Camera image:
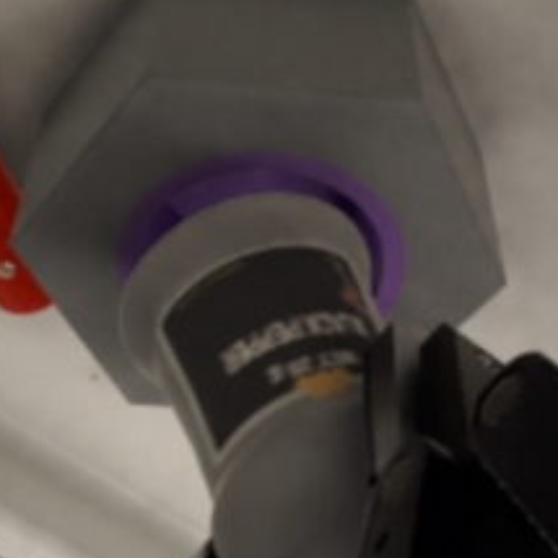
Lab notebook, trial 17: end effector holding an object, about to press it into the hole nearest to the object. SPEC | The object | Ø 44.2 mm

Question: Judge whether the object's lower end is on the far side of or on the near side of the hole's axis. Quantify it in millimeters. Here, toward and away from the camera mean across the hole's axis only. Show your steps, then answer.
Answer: Leading end at (245, 292), hole at (262, 267)
Gap along the axis ≈ 19.8 mm
Pushed straight in, it lands at (248, 219)
Its miss has a component of 47.3 px to the near side
Scale that way ≈ 4.1 px/mm
Offset = 47.3 / 4.1 = 11.5 mm
So: near side, 11.5 mm
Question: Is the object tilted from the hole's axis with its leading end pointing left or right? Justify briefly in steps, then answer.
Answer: Leading end at (245, 292)
50 mm back along its center line: (350, 522)
If it were straight, that would be at (235, 531)
The difference has a component of 115.6 px right
At about 7.01 px/mm, that's 115.6 / 7.01 = 16.5 mm
Its rear end leans asin(16.5 / 50) = 19° that way, so its leading end points left
So: left
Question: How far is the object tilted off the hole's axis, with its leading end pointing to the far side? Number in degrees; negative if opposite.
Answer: -1
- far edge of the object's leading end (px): (241, 380)
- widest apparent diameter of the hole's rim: 244 px
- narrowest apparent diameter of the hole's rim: 183 px
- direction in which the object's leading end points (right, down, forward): [-0.35, -0.61, 0.70]
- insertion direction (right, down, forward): [-0.03, -0.62, 0.78]
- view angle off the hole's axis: 41°
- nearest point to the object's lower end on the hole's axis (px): (260, 340)
